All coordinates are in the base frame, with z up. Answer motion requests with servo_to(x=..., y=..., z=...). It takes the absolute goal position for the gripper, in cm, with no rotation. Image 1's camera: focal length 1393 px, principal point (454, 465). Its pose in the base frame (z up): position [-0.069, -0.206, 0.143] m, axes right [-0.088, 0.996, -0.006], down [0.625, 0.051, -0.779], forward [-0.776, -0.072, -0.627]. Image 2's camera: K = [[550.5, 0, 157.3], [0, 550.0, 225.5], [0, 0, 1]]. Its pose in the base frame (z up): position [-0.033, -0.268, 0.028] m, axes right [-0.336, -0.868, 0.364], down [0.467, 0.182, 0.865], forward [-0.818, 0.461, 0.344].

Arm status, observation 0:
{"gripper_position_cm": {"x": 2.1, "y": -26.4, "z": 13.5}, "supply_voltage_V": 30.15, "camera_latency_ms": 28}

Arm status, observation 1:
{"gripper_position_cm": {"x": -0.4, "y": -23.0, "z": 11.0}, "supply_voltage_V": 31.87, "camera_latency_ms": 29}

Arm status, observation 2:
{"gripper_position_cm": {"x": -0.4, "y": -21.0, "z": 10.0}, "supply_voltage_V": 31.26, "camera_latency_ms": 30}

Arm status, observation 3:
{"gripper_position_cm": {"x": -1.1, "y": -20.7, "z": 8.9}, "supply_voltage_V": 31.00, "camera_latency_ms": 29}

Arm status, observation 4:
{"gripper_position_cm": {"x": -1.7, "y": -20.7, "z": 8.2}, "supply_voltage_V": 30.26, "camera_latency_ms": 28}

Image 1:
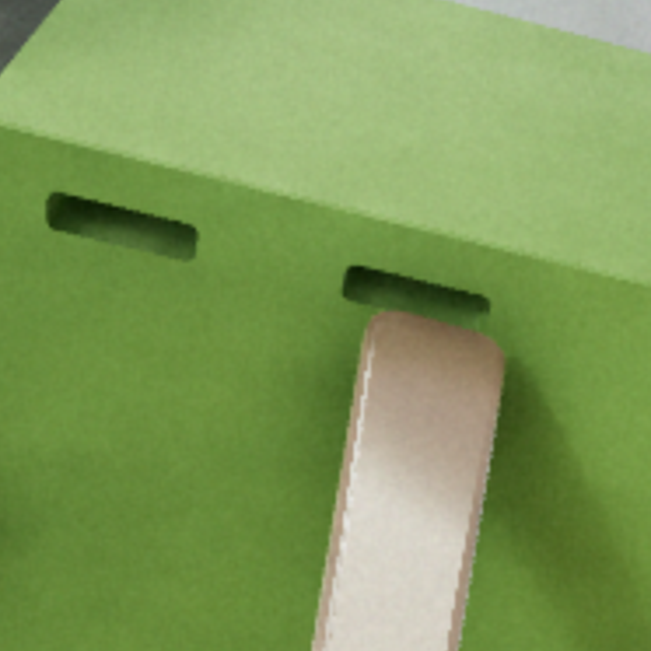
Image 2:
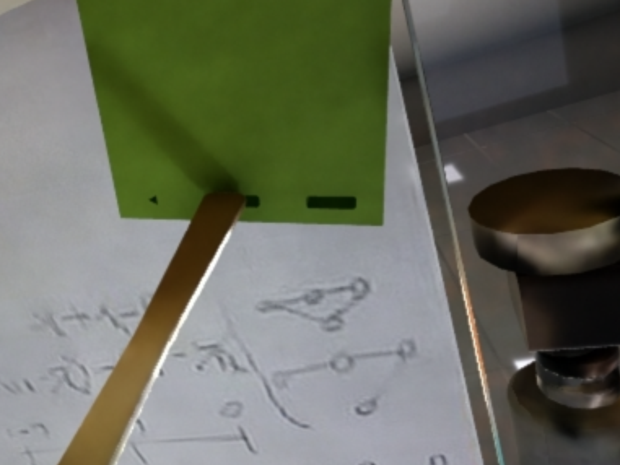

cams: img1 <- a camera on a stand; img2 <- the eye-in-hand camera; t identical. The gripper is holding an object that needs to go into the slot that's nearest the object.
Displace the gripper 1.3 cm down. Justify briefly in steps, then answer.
Now at {"x": -1.7, "y": -20.7, "z": 8.2}
Move by {"x": 0.0, "y": 0.0, "z": -1.3}
x: -1.7 + 0.0 = -1.7
y: -20.7 + 0.0 = -20.7
z: 8.2 - 1.3 = 6.9
Answer: servo_to(x=-1.7, y=-20.7, z=6.9)
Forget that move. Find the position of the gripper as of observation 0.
{"x": 2.1, "y": -26.4, "z": 13.5}
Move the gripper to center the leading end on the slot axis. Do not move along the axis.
servo_to(x=-1.7, y=-20.9, z=8.5)
